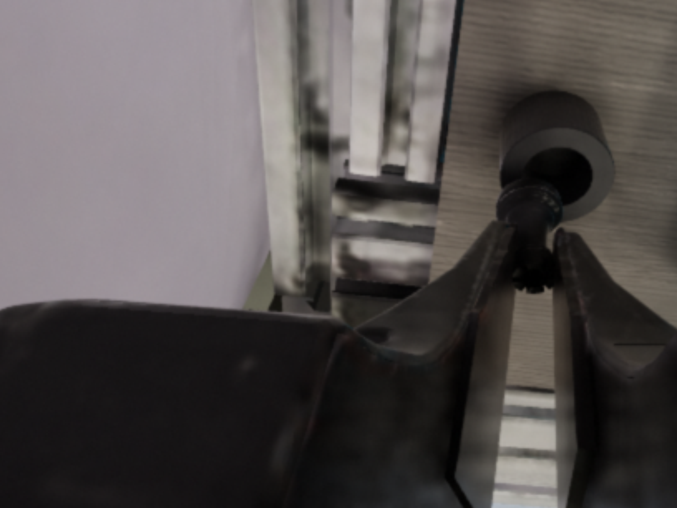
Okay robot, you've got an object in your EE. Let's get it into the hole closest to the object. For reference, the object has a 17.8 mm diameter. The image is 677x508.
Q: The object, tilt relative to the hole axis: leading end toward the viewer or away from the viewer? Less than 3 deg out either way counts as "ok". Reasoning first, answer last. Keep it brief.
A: If it were straight, the object would be seen about 36° from end-on
It's seen about 42° from end-on
Its rear end leans 42 - 36 = 6° away from the viewer, so its leading end points toward the viewer
Final answer: toward
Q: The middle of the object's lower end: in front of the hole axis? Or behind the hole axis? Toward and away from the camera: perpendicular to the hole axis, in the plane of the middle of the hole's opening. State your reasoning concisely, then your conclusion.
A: Leading end at (528, 201), hole at (557, 177)
Gap along the axis ≈ 4.0 mm
Pushed straight in, it lands at (527, 193)
Its miss has a component of 12.0 px away from the viewer
Scale that way ≈ 3.03 px/mm
Offset = 12.0 / 3.03 = 4.0 mm
Final answer: behind
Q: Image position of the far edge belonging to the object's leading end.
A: (531, 224)
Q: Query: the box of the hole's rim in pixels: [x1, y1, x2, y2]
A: [521, 147, 592, 206]
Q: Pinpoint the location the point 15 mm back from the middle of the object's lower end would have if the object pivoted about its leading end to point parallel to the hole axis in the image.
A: (531, 236)
